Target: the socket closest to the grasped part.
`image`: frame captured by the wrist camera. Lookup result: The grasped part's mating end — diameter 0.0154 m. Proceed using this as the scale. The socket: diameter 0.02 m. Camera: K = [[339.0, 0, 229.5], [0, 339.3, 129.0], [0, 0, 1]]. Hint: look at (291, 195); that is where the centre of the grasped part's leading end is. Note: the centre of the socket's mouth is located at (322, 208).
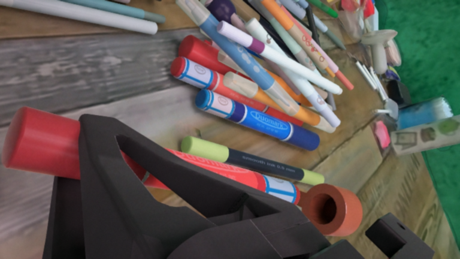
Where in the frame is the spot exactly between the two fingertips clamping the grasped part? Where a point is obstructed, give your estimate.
(85, 138)
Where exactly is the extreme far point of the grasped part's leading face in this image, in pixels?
(281, 194)
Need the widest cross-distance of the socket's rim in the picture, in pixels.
31
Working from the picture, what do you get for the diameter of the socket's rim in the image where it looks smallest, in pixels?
27
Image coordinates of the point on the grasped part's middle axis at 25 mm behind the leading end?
(263, 189)
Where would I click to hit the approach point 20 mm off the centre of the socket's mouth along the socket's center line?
(305, 205)
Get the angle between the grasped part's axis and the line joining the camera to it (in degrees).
37
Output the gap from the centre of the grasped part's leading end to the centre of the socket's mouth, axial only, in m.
0.036
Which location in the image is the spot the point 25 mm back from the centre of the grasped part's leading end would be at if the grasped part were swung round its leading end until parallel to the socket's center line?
(264, 190)
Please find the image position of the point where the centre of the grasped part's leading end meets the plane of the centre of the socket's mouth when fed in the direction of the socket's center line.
(323, 201)
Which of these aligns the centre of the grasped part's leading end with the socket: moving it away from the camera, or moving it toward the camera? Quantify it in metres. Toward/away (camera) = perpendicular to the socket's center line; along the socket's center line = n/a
0.000 m
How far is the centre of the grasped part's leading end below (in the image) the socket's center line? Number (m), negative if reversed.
-0.004
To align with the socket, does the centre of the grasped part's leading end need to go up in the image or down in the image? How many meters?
0.004 m down
